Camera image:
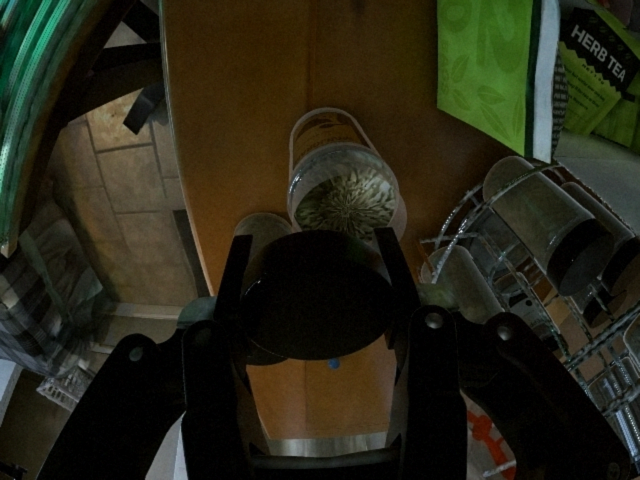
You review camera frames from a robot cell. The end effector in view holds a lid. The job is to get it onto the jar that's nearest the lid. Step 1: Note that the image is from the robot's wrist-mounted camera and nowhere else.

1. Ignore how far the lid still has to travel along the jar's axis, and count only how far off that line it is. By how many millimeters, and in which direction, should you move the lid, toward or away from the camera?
7 mm toward the camera

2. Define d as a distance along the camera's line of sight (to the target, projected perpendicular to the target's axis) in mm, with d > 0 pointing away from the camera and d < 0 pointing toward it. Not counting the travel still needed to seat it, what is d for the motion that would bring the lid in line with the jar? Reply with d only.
-7

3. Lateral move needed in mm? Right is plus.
14 mm
